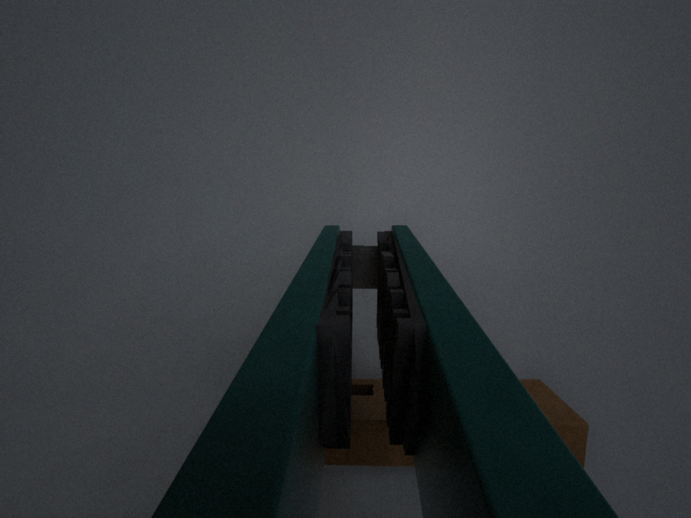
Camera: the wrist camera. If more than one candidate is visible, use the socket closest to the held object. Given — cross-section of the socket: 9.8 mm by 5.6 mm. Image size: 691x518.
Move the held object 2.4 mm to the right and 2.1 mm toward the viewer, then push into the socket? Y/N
No. That move goes the wrong way. Tilt the held object's back end 16° away from the viewer, pivoting on its leading end. Move the held object 2.4 mm to the left and 2.1 mm toward the viewer. Then slide it straight in.
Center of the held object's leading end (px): x=363, y=284
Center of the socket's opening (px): x=357, y=389
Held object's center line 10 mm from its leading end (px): x=363, y=254
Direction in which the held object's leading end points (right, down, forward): [0.02, 0.91, 0.42]
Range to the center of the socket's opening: 9.9 cm
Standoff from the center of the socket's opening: 32.7 mm
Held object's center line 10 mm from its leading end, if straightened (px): x=362, y=251
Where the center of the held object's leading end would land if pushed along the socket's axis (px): x=365, y=385
